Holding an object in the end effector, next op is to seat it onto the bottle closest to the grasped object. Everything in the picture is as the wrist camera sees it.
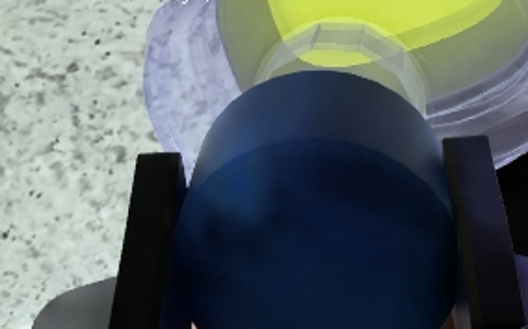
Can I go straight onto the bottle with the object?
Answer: No. Tilt the object's rear end 5° left and 9° closer to the camera, pivoting on its leading end. Then guide it straight on.
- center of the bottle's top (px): [332, 132]
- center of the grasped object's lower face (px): [320, 183]
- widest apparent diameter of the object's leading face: 250 px
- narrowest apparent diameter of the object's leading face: 220 px
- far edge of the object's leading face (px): [293, 285]
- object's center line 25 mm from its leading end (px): [316, 267]
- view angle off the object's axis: 29°
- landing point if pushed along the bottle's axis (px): [332, 133]
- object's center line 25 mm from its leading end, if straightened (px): [306, 239]
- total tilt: 10°
